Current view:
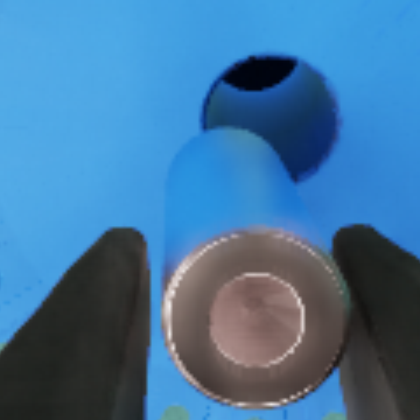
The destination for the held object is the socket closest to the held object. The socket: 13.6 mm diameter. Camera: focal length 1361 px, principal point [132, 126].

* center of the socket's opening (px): [271, 121]
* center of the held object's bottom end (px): [226, 187]
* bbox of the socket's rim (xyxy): [206, 58, 336, 183]
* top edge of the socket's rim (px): [272, 57]
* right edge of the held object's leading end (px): [287, 187]
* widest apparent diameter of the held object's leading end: 121 px
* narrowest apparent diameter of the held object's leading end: 119 px
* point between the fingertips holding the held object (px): [239, 255]
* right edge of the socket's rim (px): [336, 122]
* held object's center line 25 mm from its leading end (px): [238, 238]
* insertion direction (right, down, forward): [0.04, -0.24, 0.97]
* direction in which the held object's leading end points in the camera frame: [0.03, -0.12, 0.99]

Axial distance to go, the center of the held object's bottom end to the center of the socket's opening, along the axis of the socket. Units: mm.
Unclear when looking along the axis: roughly 1 to 16 mm. A look from the side would help.
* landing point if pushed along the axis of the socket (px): [224, 161]
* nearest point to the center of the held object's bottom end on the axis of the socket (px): [276, 144]
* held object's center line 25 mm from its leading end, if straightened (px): [233, 275]

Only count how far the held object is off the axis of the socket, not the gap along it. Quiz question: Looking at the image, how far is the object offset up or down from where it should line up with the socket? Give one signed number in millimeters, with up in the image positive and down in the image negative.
-4.4 mm

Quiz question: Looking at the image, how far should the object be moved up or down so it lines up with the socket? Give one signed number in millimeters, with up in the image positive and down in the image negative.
+4.4 mm

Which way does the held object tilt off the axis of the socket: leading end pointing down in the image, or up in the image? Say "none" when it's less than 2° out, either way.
down

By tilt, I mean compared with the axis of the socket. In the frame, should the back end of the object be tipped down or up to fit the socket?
down
